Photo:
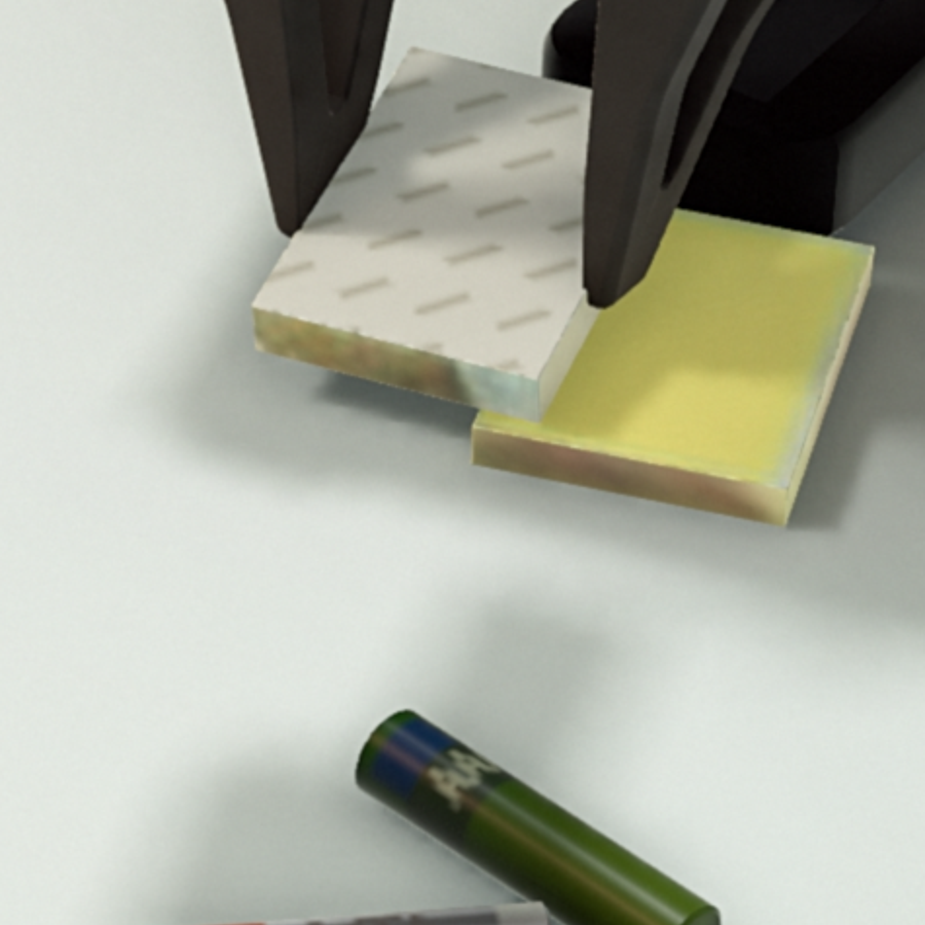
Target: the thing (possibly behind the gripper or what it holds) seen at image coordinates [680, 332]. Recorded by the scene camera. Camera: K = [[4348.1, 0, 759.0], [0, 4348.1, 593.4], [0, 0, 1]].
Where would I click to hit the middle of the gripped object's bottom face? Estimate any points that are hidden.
[474, 251]

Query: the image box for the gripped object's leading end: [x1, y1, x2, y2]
[254, 90, 683, 425]

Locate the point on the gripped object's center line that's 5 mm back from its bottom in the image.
[472, 221]

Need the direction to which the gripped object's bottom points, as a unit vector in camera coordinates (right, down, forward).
[-0.02, 0.68, 0.74]

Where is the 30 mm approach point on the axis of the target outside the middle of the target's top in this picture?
[696, 125]

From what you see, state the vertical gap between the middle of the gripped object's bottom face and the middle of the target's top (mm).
3.7 mm

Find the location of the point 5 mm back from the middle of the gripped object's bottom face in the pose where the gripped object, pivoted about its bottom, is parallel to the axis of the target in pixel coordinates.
[475, 218]

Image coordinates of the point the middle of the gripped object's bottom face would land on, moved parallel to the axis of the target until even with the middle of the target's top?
[473, 276]

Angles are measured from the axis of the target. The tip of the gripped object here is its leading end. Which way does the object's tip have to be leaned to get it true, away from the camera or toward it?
Toward

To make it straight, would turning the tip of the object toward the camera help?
Yes

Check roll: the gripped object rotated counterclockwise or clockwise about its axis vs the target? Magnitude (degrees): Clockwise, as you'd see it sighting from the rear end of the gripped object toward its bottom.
clockwise, 6.1 deg

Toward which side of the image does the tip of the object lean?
Right

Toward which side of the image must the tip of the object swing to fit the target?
Left

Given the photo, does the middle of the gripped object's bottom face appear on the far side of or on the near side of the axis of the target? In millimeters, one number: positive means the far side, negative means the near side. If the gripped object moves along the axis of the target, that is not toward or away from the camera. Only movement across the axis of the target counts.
8.8
